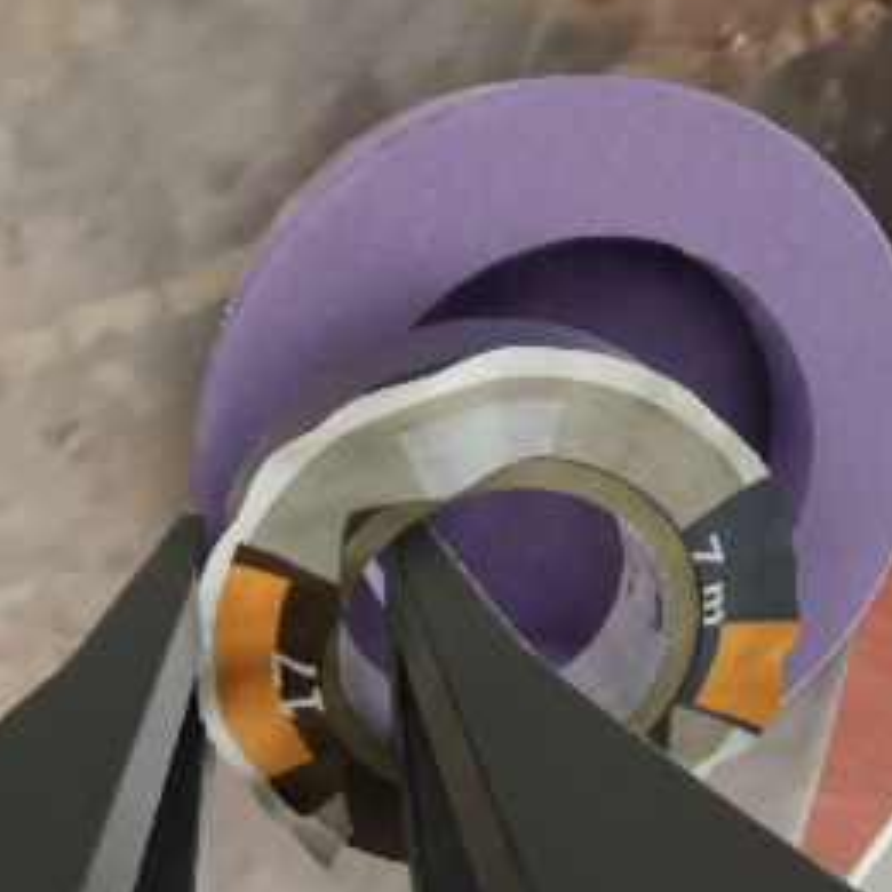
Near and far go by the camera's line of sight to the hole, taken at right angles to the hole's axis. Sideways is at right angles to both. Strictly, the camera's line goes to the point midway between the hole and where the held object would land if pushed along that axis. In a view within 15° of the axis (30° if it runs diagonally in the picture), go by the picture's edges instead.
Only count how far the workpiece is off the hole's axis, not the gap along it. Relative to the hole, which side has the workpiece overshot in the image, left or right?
Left
